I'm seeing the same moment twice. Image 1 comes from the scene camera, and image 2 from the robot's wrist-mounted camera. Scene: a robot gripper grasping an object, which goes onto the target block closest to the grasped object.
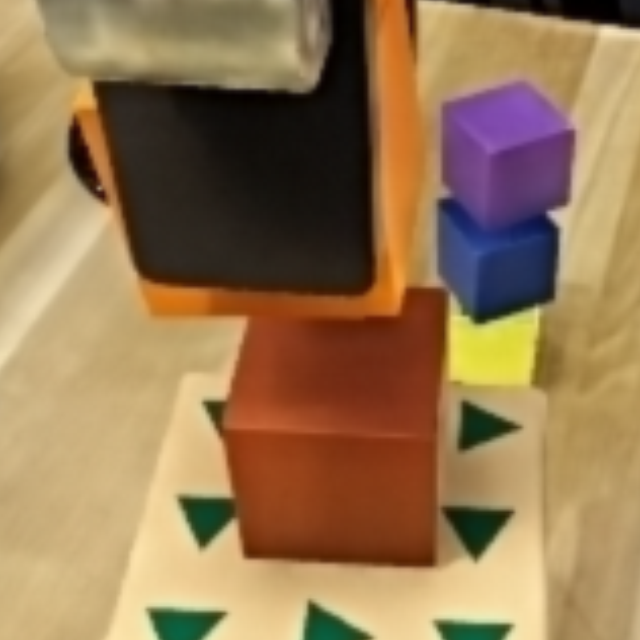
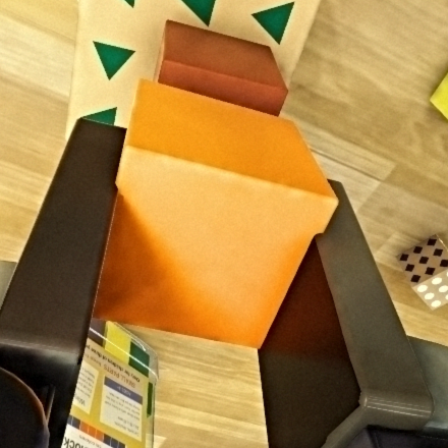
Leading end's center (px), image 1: (296, 236)
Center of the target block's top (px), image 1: (341, 351)
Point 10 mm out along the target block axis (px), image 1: (336, 289)
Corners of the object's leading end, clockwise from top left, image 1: (208, 165), (428, 161), (400, 318), (149, 319)
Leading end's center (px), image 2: (195, 169)
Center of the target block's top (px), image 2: (210, 130)
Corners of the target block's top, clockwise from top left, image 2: (162, 58), (290, 90), (250, 190), (137, 166)
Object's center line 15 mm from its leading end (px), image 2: (199, 218)
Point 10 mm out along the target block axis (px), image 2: (212, 155)
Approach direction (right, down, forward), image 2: [-0.03, -0.60, 0.80]
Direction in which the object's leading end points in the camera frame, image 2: [-0.04, -0.52, 0.85]
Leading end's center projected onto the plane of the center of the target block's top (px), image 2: (193, 112)
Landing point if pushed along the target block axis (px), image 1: (310, 377)
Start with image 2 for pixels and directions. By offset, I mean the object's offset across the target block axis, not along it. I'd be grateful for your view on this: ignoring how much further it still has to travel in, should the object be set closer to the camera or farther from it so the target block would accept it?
farther
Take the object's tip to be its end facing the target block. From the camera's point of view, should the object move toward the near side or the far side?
Toward the far side.
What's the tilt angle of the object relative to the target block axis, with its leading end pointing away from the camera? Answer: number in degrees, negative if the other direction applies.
6
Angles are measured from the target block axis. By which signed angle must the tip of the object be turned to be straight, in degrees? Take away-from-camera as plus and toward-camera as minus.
-6°
